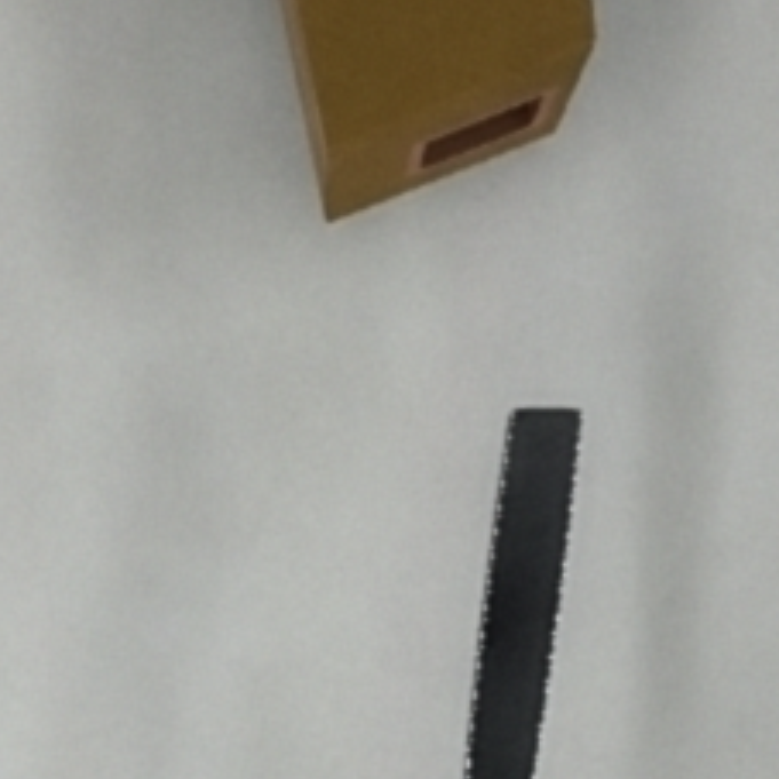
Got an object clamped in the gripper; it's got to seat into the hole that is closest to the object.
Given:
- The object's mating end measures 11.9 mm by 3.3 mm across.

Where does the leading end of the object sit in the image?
(545, 409)
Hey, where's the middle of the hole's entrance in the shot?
(479, 134)
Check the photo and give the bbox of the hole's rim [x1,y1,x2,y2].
[419, 94, 544, 171]
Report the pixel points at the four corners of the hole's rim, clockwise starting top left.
(425, 143), (544, 94), (532, 125), (419, 171)
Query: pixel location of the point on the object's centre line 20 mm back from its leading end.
(525, 572)
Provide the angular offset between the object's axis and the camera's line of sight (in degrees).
81
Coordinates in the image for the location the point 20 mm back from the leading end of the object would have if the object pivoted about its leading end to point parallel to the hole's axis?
(566, 565)
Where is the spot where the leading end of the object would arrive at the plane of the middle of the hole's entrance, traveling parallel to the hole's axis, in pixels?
(506, 119)
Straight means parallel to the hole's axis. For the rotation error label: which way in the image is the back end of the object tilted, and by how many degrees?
Left, 18°
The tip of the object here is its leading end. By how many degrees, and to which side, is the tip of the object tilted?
18° to the right
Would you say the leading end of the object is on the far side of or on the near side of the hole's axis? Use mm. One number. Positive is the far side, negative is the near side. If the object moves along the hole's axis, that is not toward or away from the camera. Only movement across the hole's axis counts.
0
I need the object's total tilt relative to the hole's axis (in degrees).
18
